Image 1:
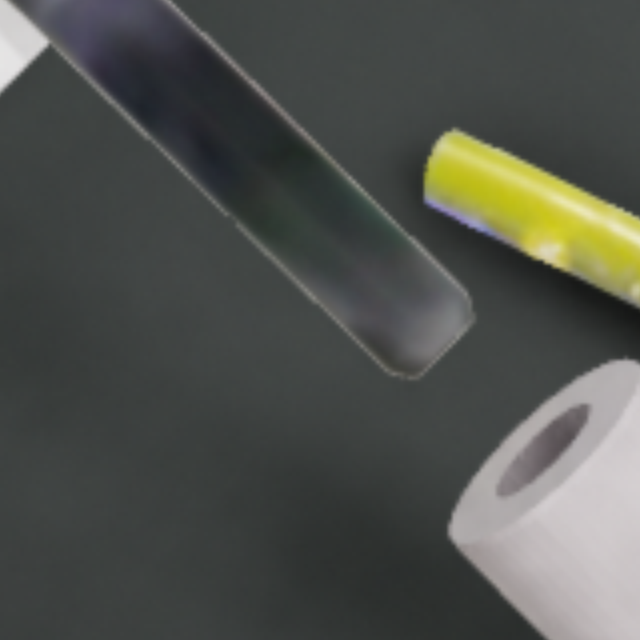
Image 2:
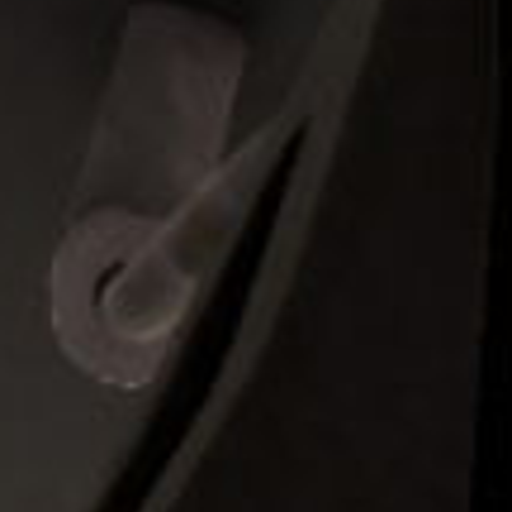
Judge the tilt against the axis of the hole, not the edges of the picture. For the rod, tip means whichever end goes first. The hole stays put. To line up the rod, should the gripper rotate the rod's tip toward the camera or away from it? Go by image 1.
Rotate the tip 15° away from the camera.
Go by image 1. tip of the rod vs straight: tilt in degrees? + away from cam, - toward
-15°
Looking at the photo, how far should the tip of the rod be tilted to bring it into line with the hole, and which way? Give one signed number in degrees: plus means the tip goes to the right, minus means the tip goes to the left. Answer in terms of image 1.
-2°
